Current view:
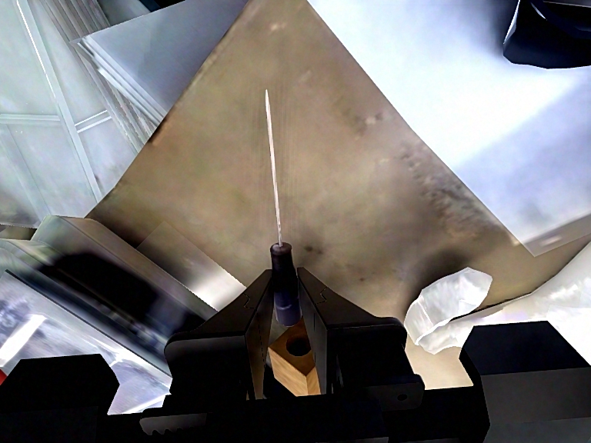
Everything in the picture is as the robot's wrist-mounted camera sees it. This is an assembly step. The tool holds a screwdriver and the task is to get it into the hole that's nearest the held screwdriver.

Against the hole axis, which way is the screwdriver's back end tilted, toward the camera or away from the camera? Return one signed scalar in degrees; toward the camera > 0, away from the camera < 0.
-2

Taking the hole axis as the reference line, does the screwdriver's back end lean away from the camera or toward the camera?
Away

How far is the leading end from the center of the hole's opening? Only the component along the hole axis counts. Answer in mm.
17.6 mm

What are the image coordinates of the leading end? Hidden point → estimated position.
[289, 320]

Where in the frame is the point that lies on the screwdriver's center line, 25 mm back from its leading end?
[286, 291]

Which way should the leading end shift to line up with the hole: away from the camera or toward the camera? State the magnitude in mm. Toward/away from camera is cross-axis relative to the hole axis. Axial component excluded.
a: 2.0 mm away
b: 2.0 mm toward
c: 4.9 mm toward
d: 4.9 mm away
c

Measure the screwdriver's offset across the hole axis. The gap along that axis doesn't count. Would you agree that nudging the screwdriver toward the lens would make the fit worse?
No

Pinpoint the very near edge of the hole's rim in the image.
[300, 356]

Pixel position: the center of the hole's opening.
[299, 344]

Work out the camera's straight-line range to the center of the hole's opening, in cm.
22.7 cm

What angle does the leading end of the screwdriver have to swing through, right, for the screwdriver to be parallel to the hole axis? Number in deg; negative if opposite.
1

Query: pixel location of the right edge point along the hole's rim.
[312, 342]

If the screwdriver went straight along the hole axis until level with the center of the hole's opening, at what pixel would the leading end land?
[292, 338]

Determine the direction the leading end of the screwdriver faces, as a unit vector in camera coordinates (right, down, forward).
[0.07, 0.85, 0.52]

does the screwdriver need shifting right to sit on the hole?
yes

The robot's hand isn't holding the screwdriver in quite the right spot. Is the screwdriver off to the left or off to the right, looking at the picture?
It's off to the left.

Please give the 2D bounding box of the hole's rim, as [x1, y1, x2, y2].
[286, 333, 312, 356]
